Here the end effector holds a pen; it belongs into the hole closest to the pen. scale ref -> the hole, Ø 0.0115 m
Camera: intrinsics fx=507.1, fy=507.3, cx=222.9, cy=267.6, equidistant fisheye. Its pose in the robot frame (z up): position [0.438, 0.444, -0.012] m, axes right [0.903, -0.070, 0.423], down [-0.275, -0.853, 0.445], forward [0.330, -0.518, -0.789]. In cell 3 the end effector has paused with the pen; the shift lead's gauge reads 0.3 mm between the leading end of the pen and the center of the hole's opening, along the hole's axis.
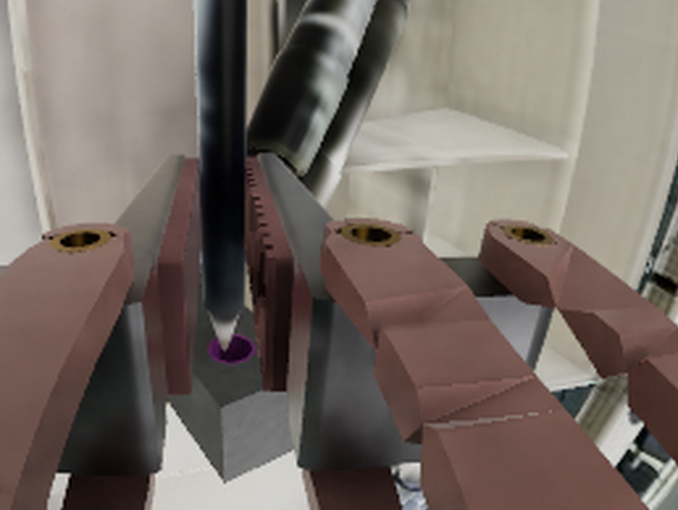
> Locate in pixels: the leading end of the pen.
(224, 349)
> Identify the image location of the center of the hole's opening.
(231, 348)
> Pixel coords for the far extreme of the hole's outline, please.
(230, 335)
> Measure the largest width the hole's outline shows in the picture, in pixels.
41
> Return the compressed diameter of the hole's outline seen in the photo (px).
26
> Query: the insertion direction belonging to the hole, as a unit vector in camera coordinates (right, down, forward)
[0.02, 0.87, 0.50]
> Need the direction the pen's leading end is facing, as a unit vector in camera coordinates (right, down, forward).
[0.01, 0.78, 0.63]
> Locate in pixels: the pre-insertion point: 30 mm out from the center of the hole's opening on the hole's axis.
(229, 254)
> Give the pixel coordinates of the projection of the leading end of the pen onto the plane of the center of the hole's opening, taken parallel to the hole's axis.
(224, 350)
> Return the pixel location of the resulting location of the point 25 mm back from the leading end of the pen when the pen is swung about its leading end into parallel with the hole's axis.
(222, 272)
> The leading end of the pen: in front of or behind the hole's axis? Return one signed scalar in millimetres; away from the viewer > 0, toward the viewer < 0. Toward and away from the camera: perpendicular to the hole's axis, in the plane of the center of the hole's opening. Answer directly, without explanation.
-1
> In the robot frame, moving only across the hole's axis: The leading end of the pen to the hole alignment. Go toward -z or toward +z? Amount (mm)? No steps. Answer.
0 mm
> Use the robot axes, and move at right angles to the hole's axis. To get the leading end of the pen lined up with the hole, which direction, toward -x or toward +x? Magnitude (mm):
2 mm +x
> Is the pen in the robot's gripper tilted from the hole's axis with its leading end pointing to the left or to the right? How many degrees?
1° left
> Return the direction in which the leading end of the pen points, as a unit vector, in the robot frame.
[0.00, -0.99, -0.15]
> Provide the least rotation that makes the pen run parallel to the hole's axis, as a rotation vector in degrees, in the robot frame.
[-8, 0, -3]
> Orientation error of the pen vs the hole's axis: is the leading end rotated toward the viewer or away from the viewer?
Away
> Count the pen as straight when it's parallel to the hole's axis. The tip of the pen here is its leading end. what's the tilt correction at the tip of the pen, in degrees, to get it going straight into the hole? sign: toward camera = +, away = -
+9°
